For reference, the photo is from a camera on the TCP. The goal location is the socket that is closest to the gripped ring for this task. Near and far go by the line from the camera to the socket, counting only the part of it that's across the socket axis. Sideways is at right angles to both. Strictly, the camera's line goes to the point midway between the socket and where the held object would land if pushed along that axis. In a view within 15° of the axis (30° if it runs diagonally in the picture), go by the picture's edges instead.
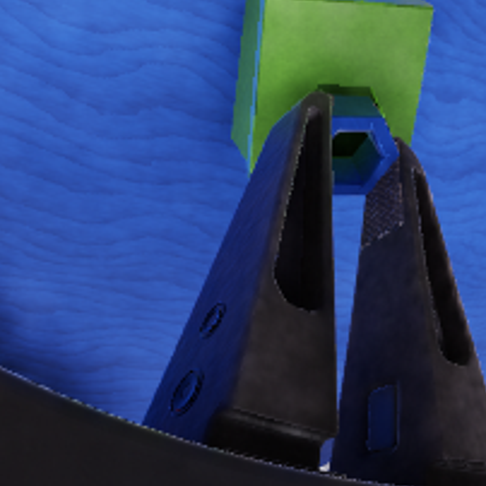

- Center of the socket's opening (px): (340, 128)
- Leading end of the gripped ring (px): (339, 133)
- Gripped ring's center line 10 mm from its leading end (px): (349, 153)
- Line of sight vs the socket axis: 27°
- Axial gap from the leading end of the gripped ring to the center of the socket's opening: 2 mm
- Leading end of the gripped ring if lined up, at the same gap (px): (341, 132)
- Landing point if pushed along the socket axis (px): (337, 130)
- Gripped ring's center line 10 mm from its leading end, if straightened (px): (346, 152)
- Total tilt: 4°
